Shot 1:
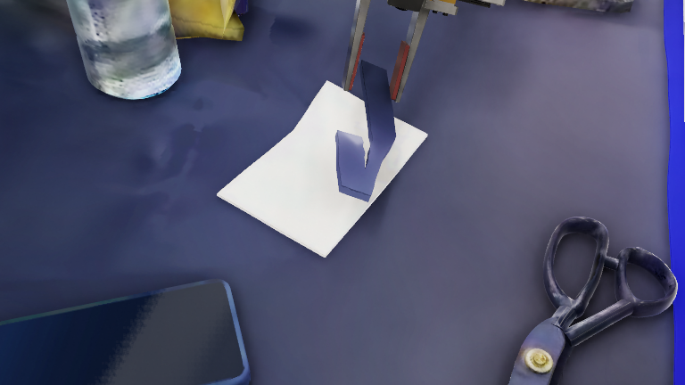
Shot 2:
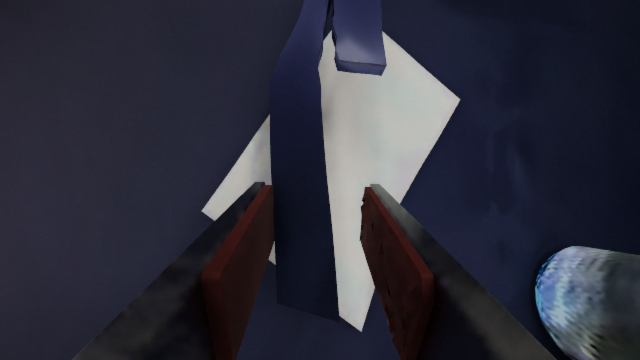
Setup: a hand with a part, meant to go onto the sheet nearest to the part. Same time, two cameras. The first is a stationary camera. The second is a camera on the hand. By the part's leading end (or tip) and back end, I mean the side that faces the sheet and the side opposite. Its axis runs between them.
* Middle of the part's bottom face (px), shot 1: [367, 129]
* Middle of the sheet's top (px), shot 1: [327, 158]
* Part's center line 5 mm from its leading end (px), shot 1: [369, 124]
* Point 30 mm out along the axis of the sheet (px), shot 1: [328, 128]
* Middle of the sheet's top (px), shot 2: [354, 153]
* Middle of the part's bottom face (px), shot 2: [321, 111]
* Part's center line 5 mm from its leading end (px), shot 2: [321, 106]
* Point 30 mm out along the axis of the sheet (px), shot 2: [378, 139]
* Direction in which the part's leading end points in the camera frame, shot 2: [0.00, 0.11, 0.99]
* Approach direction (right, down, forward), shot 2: [-0.22, 0.10, 0.97]
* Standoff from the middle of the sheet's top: 37 mm
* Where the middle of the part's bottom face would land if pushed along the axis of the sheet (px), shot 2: [306, 138]
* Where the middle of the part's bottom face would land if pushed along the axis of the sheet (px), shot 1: [364, 165]

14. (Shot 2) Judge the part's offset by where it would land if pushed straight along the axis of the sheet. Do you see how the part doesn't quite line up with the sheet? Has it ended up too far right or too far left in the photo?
It's ended up too far left.

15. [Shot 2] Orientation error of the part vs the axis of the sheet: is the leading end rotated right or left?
Right

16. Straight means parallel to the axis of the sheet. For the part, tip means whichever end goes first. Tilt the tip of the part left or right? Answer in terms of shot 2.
Left

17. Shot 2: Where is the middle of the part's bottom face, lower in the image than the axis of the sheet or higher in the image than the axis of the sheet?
Higher

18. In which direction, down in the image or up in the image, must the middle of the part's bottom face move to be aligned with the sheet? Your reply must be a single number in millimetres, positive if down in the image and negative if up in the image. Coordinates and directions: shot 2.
7

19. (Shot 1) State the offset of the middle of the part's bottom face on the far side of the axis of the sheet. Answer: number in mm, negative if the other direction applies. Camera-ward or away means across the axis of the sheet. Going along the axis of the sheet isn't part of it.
-6

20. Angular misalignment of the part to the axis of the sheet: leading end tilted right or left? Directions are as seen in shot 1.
Left

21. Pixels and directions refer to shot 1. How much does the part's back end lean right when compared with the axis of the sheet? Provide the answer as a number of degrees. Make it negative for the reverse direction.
13
